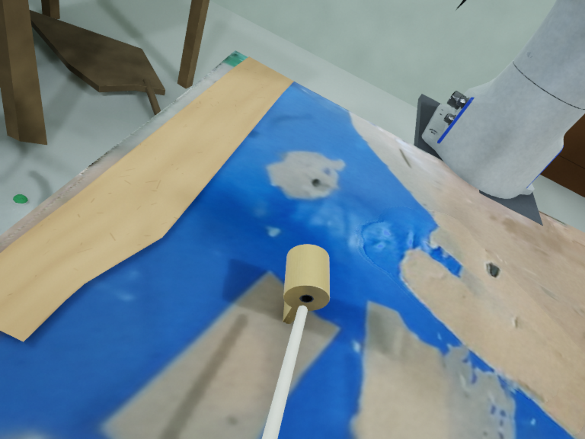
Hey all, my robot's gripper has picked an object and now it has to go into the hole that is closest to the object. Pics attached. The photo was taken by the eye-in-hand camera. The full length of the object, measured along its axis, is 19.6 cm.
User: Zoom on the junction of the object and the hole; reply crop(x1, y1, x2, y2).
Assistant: crop(250, 270, 350, 370)
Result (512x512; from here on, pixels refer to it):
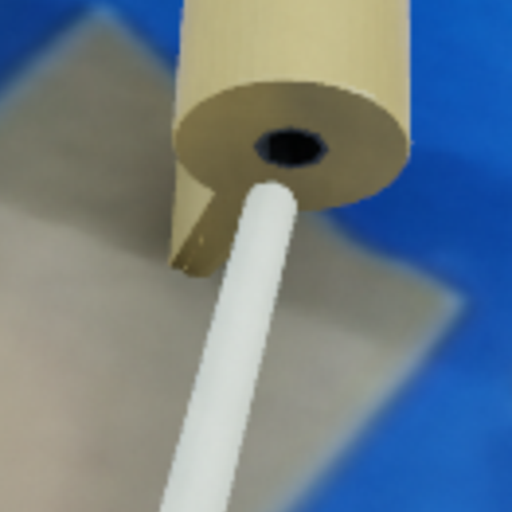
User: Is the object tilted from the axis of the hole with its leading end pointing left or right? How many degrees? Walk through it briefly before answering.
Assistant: Leading end at [273, 195]
30 mm back along its center line: [226, 377]
If it were straight, that would be at [264, 414]
The difference has a component of 38.9 px left
At about 8.47 px/mm, that's 38.9 / 8.47 = 4.6 mm
Its rear end leans asin(4.6 / 30) = 9° that way, so its leading end points right
So: right, 9°
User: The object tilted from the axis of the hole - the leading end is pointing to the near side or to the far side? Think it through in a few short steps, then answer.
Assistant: If it were straight, the object would be seen about 58° from end-on
It's seen about 46° from end-on
Its rear end leans 58 - 46 = 12° to the near side, so its leading end points to the far side
So: far side
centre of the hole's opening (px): [291, 148]
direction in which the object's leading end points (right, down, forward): [0.20, -0.52, 0.83]
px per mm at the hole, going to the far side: 4.2
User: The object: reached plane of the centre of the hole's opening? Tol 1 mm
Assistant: no
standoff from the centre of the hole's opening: 7.2 mm
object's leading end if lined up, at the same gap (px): [289, 195]
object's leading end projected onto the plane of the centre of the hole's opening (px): [275, 147]
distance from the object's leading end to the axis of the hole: 2.1 mm
